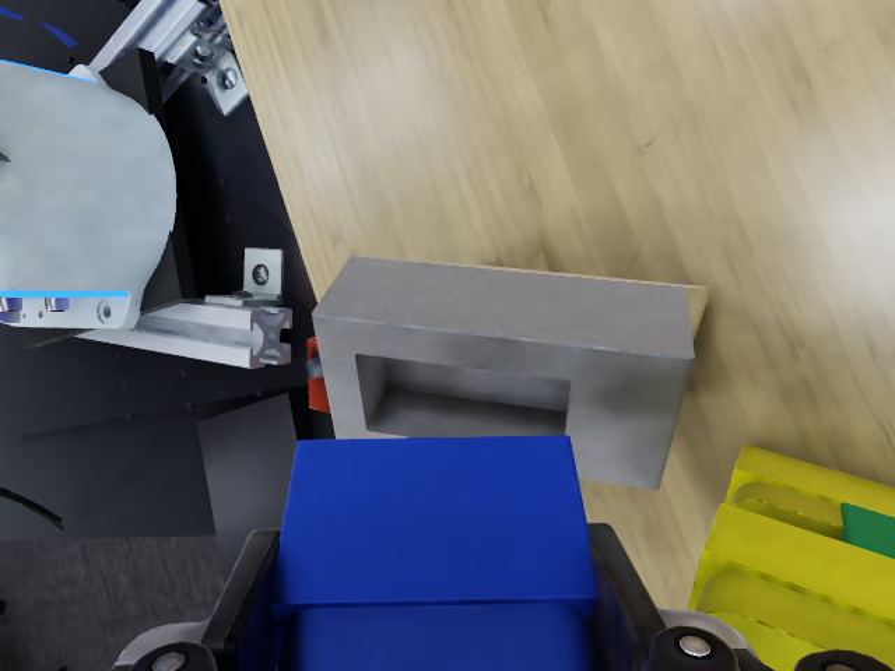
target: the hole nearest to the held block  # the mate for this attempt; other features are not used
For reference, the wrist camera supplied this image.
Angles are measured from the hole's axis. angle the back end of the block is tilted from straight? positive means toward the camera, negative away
-3°

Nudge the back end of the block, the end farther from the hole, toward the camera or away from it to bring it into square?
Toward the camera

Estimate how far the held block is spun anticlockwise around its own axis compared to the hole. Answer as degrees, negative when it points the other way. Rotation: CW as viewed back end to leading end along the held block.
-2

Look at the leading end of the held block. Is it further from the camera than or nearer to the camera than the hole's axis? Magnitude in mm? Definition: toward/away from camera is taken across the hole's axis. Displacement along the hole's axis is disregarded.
nearer, 16.5 mm

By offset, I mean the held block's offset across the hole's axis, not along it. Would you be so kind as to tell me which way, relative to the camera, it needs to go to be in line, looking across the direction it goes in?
Away from the camera

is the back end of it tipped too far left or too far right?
right

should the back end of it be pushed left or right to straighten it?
left
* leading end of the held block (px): (435,475)
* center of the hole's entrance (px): (460,407)
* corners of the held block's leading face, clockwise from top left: (296,439), (570,434), (555,506), (316,511)
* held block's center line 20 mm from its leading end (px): (435,551)
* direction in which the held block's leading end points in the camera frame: [-0.02, -0.69, 0.72]
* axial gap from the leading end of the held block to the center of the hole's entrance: 41.0 mm
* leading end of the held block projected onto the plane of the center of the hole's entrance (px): (467,369)
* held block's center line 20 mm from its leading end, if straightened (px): (413,544)
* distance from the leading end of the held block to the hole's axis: 16.5 mm
